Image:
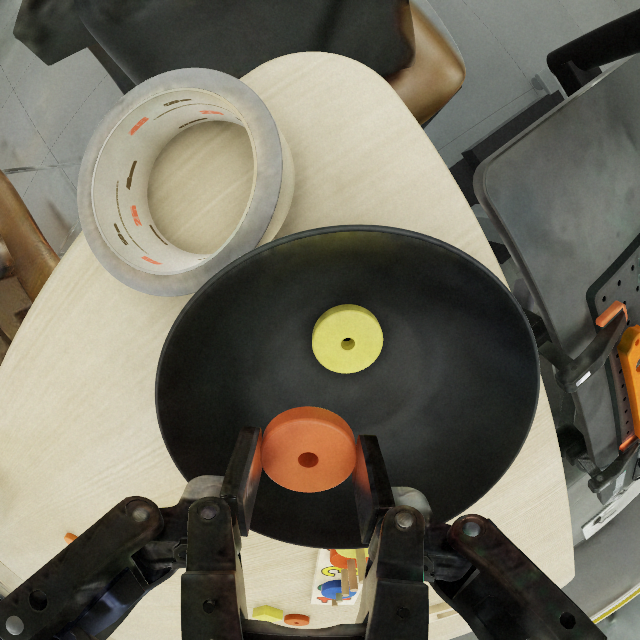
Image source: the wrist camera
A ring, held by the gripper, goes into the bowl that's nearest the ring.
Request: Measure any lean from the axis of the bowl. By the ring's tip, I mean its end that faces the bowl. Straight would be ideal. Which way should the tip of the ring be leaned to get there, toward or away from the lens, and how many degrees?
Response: Toward the lens, 5°
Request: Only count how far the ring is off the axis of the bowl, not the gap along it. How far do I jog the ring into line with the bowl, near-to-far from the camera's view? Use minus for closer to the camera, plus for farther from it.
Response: +3.7 mm
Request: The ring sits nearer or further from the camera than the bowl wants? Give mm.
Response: Nearer, 3.7 mm.
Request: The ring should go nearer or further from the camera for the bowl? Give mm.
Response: Further, 3.7 mm.
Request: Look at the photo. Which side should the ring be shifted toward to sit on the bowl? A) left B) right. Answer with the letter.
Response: B
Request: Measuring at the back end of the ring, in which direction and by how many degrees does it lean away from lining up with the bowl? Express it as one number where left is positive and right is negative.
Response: -2°
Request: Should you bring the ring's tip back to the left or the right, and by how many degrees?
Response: The right, 2°
